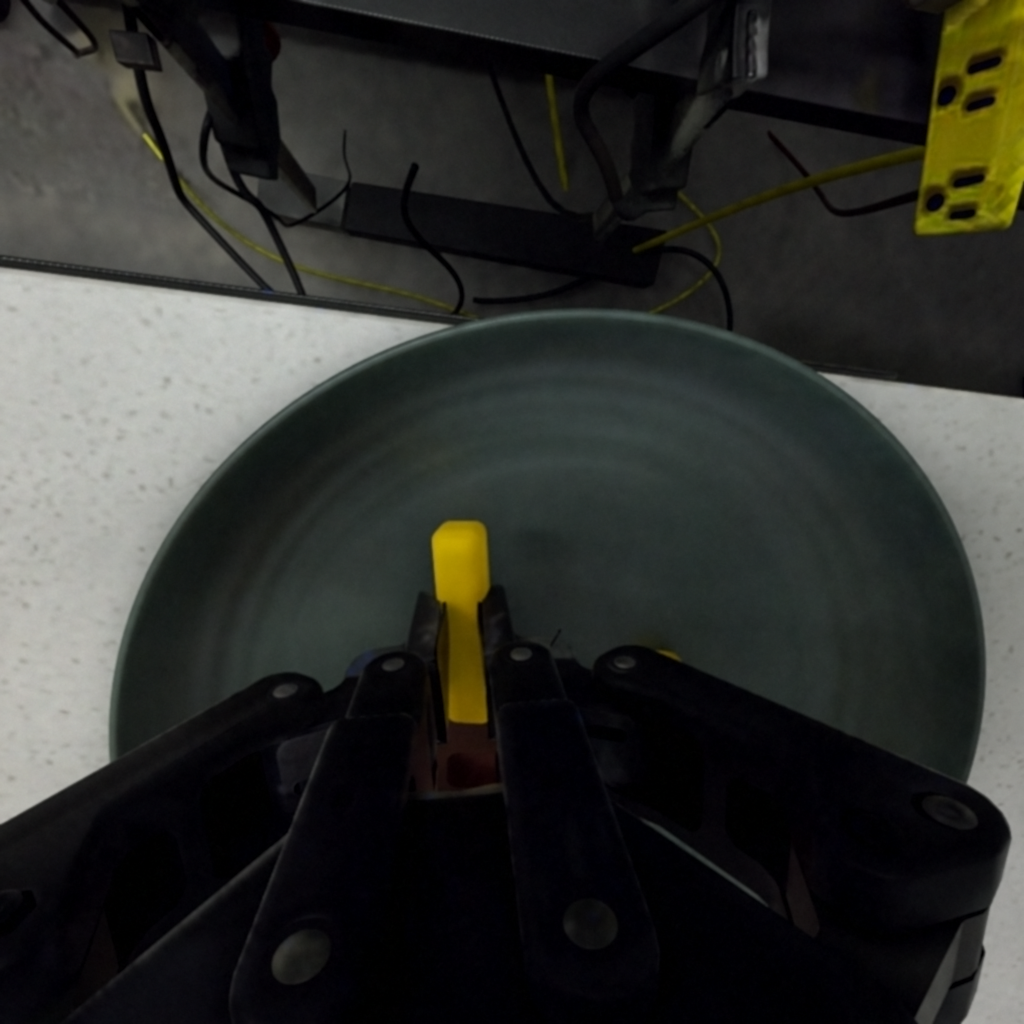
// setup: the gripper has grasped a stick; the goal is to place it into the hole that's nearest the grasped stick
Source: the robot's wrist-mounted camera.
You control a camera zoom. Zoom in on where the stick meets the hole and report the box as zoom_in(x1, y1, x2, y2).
zoom_in(280, 550, 570, 840)
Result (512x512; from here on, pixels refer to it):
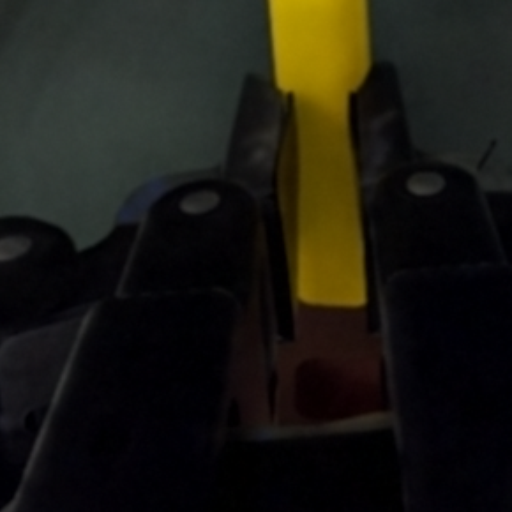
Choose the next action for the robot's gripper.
Swing the stick's rear end 5.8 degrees right, pivoting on its leading end. Roll it 13.6 degrees counterclockwise, as seen from its rear end. Shift the stick 1 mm right and 5 mm closer to the camera. Then push it straight in.
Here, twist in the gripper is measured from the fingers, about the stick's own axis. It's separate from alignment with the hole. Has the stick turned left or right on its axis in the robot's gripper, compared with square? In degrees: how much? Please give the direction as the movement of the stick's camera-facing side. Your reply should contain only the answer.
13.1 degrees left
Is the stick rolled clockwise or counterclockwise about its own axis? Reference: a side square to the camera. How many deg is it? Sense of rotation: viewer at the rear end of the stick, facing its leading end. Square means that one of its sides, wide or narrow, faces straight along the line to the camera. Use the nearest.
14.6 degrees clockwise
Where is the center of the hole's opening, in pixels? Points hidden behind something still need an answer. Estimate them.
(340, 387)
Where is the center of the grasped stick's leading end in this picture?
(339, 288)
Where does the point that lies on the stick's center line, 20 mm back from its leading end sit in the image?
(331, 170)
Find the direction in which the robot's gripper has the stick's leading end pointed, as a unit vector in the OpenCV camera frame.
[0.04, 0.96, 0.26]
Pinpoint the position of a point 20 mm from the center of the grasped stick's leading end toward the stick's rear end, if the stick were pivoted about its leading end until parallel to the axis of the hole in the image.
(345, 167)
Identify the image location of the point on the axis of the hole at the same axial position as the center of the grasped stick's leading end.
(344, 309)
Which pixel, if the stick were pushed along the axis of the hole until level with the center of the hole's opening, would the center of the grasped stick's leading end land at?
(336, 364)
